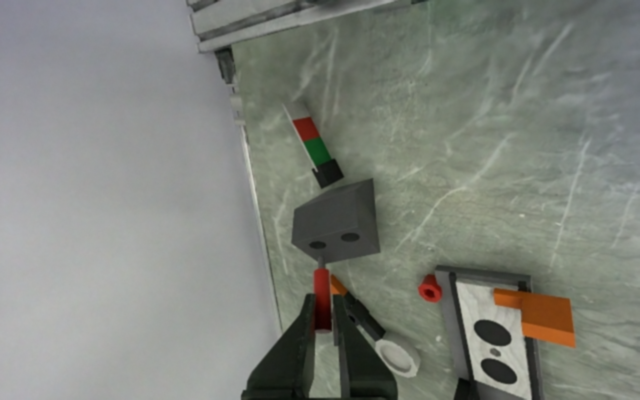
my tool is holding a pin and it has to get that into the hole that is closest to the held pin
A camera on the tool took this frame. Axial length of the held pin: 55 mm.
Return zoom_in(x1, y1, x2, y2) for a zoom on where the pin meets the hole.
zoom_in(270, 230, 370, 330)
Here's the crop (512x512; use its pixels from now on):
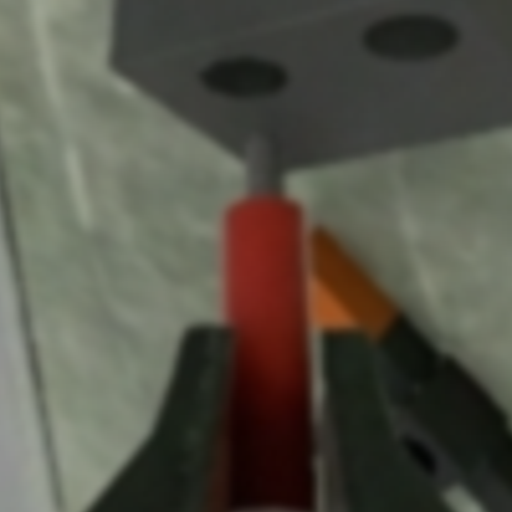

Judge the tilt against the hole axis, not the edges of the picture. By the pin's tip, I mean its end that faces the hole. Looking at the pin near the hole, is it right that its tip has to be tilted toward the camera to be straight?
Yes

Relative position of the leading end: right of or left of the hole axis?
Right

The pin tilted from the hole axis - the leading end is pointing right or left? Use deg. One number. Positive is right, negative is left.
-1

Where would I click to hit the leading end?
(264, 134)

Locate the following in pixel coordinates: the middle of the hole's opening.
(244, 78)

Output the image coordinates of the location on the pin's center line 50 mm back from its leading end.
(268, 479)

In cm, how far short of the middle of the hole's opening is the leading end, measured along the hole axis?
1.04 cm

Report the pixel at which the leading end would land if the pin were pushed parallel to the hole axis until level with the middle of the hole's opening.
(265, 74)

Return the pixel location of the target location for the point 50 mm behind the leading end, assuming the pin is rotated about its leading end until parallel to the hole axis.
(260, 484)
